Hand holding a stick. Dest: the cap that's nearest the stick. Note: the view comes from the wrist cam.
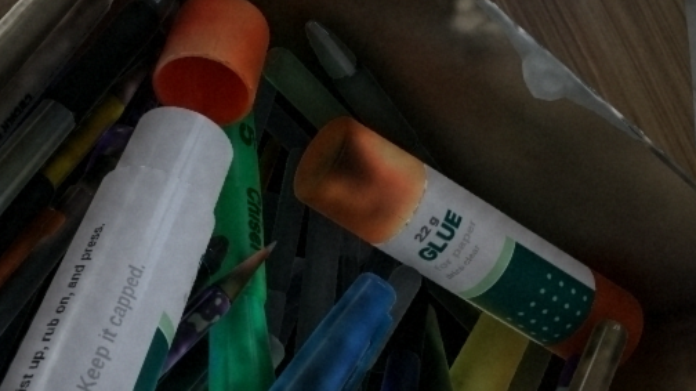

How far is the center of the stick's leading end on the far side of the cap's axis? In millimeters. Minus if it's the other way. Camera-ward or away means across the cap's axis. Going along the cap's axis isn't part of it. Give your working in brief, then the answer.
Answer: Leading end at (184, 143), cap at (202, 91)
Gap along the axis ≈ 22.1 mm
Pushed straight in, it lands at (206, 77)
Its miss has a component of 14.8 px to the near side
Scale that way ≈ 2.73 px/mm
Offset = 14.8 / 2.73 = 5.4 mm
Final answer: -5.4
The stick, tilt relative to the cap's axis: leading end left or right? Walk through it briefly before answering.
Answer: Leading end at (184, 143)
50 mm back along its center line: (104, 328)
If it were straight, that would be at (121, 332)
The difference has a component of 17.5 px left
At about 5.15 px/mm, that's 17.5 / 5.15 = 3.4 mm
Its back end leans asin(3.4 / 50) = 4° that way, so its leading end points right
Final answer: Right
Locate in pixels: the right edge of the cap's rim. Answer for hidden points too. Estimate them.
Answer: (247, 106)
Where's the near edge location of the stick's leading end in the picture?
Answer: (194, 111)
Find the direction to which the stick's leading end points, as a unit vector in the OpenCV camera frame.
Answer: [0.29, -0.68, 0.67]
